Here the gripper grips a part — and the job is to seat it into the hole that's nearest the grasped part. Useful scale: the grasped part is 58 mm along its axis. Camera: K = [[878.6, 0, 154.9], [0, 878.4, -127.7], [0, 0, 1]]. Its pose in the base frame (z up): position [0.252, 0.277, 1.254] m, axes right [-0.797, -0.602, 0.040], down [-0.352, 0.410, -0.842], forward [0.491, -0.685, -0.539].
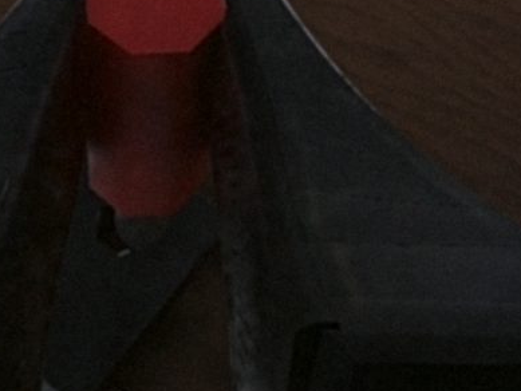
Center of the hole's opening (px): (124, 225)
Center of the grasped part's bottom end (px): (140, 237)
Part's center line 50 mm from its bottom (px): (152, 39)
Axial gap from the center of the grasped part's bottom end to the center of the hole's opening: 4 mm
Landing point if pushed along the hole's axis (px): (139, 252)
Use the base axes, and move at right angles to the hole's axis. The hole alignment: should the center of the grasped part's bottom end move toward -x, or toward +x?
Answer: +x
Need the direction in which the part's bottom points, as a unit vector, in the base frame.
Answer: [0.09, -0.11, -0.99]
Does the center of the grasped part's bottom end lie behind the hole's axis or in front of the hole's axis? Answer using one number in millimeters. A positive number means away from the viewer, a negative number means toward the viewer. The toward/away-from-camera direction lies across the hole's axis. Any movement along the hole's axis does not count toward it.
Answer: -5
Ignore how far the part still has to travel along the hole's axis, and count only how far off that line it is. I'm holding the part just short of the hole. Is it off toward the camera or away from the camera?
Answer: It's off toward the camera.
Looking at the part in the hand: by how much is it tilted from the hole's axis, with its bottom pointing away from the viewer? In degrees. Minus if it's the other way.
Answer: 8
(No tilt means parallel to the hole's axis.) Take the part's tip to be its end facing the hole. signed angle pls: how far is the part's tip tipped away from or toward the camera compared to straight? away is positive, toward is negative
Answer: +8°
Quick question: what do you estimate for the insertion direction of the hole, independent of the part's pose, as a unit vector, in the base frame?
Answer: [0.00, 0.00, -1.00]
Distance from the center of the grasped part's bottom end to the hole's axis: 5 mm
